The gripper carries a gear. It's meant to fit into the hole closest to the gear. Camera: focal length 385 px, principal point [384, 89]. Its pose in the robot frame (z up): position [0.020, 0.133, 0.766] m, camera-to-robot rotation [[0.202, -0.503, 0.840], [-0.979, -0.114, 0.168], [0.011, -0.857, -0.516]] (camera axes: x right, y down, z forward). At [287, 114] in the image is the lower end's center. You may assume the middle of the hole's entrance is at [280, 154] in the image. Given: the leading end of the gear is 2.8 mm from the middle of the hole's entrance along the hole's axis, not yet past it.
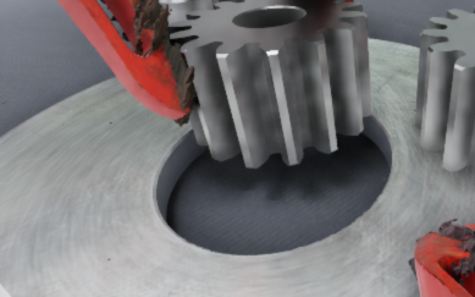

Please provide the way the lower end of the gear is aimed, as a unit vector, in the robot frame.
[-0.04, -0.06, -1.00]
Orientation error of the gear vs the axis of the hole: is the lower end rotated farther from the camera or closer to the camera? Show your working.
Lower end at [287, 114]
20 mm back along its center line: [274, 38]
If it were straight, that would be at [277, 40]
The difference has a component of 2.1 px farther from the camera
At about 1.77 px/mm, that's 2.1 / 1.77 = 1.2 mm
Its tail end leans asin(1.2 / 20) = 3° that way, so its lower end points closer to the camera
=> closer
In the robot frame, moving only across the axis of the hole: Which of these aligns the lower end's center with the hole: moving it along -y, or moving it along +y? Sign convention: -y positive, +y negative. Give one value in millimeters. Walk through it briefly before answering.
Move right ≈ -3.0 mm, along [0.49, -0.87, 0.00]
Move farther from the camera ≈ -11.7 mm, along [0.87, 0.49, 0.00]
y: -3.0 × -0.87 + -11.7 × 0.49 = -3.1 mm
=> +3.1
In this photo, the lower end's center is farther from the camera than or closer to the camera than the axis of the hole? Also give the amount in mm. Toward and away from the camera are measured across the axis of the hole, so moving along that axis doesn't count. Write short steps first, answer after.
Lower end at [287, 114], hole at [280, 154]
Gap along the axis ≈ 2.8 mm
Pushed straight in, it lands at [289, 123]
Its miss has a component of 29.5 px farther from the camera
Scale that way ≈ 2.52 px/mm
Offset = 29.5 / 2.52 = 11.7 mm
=> 11.7 mm farther
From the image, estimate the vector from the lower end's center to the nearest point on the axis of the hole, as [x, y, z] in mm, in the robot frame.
[-11.7, -3.1, 0.0]
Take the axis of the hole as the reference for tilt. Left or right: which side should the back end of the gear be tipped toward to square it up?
Right
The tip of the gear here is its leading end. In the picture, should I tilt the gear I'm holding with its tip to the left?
Yes
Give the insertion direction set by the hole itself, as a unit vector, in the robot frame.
[0.00, 0.00, -1.00]
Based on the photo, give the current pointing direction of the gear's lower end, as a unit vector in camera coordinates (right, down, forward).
[0.04, 0.88, 0.48]
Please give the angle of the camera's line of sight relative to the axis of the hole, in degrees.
51
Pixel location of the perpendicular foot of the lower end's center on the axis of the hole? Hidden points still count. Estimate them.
[279, 145]
